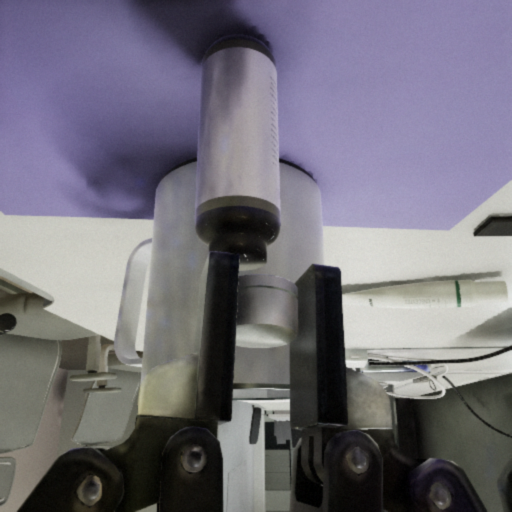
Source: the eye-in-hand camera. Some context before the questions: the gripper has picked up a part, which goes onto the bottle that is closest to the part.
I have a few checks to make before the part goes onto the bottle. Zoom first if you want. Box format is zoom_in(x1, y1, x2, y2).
zoom_in(150, 180, 330, 360)
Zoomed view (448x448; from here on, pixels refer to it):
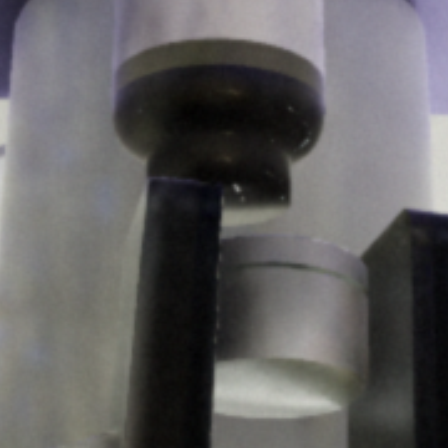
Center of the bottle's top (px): [217, 203]
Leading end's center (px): [270, 274]
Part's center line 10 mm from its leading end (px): [270, 360]
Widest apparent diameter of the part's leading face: 196 px
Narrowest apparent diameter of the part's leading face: 77 px
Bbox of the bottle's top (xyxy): [144, 177, 290, 226]
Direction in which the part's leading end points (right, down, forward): [0.01, -0.89, 0.46]
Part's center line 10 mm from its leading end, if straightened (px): [271, 363]
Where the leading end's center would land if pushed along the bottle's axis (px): [270, 213]
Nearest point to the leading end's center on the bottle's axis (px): [217, 265]
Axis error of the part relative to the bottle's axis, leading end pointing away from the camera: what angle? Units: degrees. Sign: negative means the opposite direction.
7
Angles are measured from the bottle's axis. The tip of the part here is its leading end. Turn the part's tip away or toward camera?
toward
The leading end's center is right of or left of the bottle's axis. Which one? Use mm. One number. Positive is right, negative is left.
6
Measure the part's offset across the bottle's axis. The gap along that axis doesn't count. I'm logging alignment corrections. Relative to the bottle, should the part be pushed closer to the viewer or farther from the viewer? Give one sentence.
It should be pushed closer to the viewer.
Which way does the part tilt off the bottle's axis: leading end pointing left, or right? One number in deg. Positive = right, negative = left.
1
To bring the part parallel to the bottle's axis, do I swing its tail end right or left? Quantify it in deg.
Right, 1°
